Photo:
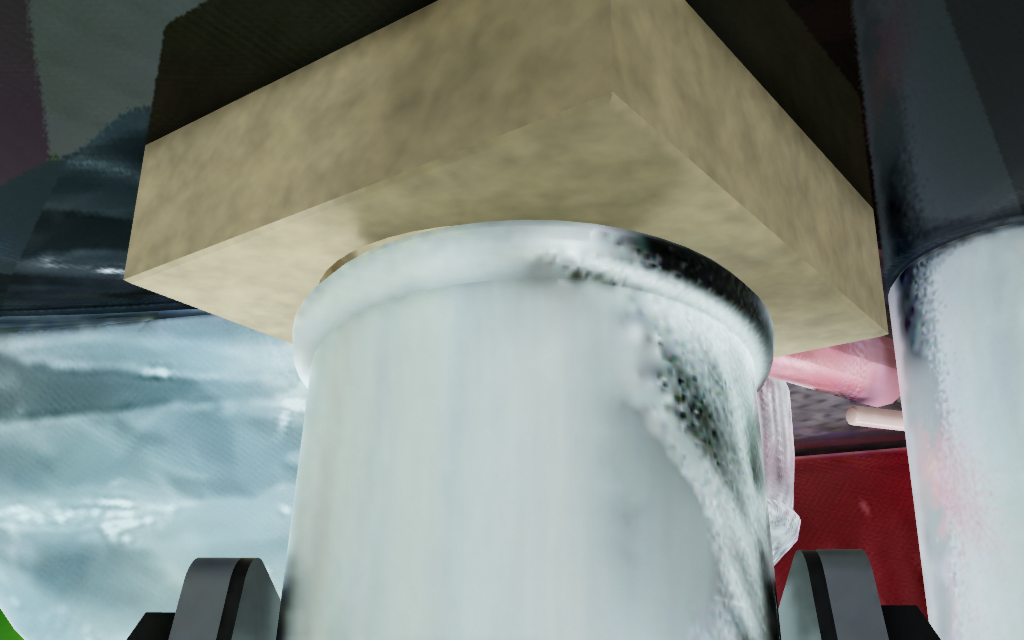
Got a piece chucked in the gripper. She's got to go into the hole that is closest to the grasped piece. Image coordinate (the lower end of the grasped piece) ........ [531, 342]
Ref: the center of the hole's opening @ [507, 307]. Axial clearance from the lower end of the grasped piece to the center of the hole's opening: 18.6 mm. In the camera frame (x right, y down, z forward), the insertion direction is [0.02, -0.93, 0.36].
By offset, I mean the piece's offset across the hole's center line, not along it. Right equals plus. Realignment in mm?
-3.8 mm
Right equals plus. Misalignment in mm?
3.8 mm
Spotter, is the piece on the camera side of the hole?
Yes
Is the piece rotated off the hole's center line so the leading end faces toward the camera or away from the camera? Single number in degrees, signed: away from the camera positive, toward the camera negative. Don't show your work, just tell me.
+7
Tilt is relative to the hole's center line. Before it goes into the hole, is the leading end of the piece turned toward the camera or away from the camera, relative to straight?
away
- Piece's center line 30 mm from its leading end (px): [529, 557]
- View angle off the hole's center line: 68 degrees
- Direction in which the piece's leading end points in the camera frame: [0.02, -0.88, 0.47]
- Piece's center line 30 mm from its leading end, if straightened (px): [529, 563]
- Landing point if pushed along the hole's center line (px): [532, 222]
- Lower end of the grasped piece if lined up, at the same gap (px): [505, 409]
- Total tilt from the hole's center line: 7 degrees
